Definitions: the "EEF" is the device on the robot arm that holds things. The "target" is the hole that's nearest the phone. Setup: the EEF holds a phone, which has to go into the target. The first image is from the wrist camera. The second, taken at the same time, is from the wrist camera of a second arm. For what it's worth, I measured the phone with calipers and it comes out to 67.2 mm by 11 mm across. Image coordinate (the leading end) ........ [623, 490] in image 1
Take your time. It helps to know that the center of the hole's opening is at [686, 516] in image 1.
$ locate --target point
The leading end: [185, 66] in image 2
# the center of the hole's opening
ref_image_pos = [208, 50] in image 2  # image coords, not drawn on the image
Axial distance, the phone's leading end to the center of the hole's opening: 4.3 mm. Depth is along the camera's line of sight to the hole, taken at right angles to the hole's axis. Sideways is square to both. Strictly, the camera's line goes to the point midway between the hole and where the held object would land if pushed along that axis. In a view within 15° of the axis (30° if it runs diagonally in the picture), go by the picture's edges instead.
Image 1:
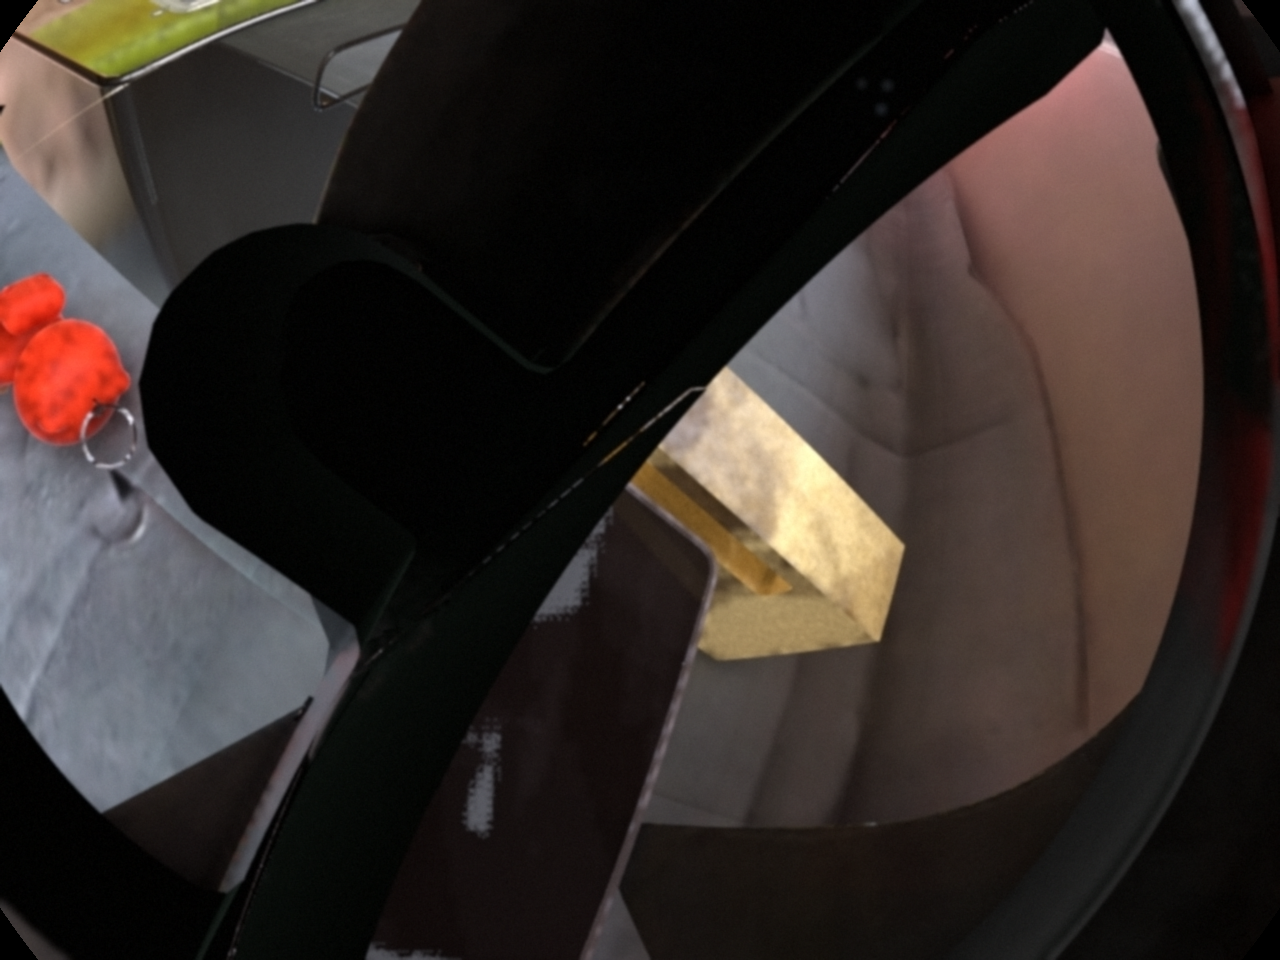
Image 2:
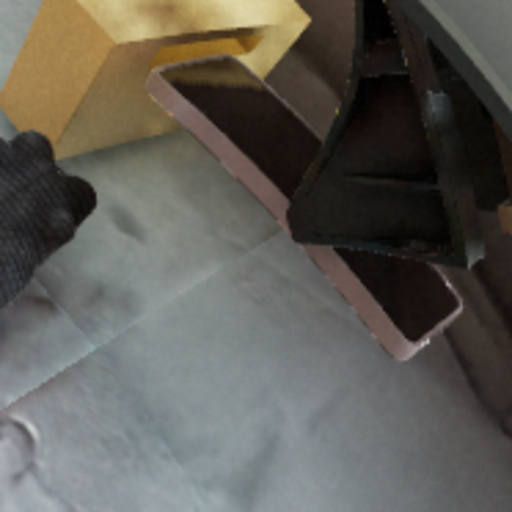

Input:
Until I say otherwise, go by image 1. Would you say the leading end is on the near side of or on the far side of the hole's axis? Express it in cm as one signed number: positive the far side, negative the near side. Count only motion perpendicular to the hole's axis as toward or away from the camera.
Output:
-0.11

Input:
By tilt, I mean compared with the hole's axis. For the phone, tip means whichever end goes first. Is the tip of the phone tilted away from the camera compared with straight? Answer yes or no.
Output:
yes

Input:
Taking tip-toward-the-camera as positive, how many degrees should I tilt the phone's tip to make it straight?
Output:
6 degrees

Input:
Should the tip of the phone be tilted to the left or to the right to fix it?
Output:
The tip should be tilted to the right.

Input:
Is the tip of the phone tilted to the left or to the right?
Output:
The tip is tilted to the left.

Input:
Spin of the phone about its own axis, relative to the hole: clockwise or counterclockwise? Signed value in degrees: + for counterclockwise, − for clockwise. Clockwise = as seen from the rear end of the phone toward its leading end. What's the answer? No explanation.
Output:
-6
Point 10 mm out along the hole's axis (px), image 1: [670, 545]
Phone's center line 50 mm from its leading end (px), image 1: [545, 663]
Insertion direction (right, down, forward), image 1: [0.47, -0.70, 0.54]
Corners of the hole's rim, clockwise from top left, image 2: [160, 47], [265, 34], [250, 53], [146, 69]
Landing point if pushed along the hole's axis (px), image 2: [178, 58]
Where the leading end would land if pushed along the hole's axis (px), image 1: [631, 478]
